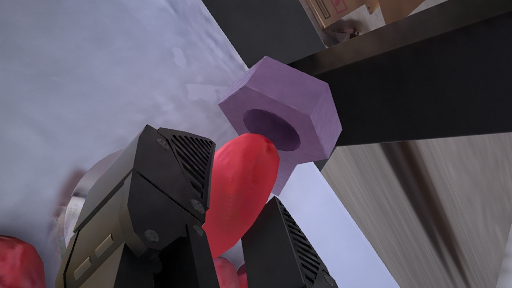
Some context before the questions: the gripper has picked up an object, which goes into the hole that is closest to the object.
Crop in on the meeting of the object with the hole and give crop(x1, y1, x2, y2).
crop(170, 90, 350, 270)
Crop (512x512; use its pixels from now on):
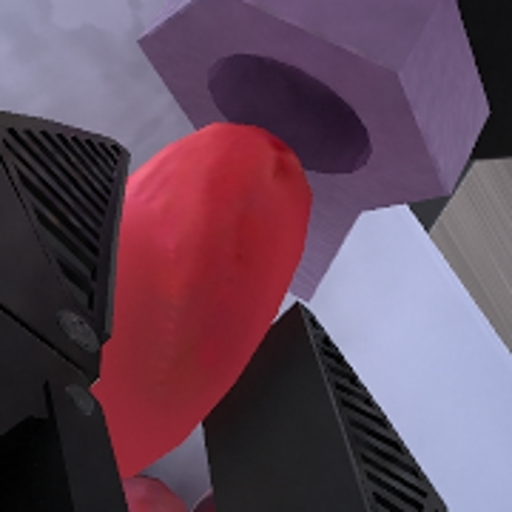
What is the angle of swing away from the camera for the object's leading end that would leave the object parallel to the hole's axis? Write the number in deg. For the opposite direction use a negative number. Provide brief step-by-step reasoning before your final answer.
If it were straight, the object would be seen about 63° from end-on
It's seen about 76° from end-on
Its rear end leans 76 - 63 = 13° away from the camera, so its leading end points towards the camera
=> 13
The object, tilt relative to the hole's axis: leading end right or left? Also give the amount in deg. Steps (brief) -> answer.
Leading end at (276, 142)
50 mm back along its center line: (109, 364)
If it were straight, that would be at (136, 377)
The difference has a component of 31.1 px left
At about 5.93 px/mm, that's 31.1 / 5.93 = 5.2 mm
Its rear end leans asin(5.2 / 50) = 6° that way, so its leading end points right
=> 6° right
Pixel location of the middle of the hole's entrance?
(287, 117)
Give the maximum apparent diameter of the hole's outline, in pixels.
182
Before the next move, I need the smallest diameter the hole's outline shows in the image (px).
88
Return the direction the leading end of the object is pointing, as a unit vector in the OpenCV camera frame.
[0.59, -0.78, 0.22]
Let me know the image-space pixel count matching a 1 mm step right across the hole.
5.3
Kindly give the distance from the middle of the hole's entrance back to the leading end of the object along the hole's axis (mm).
5.8
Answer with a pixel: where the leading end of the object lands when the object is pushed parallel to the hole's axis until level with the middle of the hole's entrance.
(290, 119)
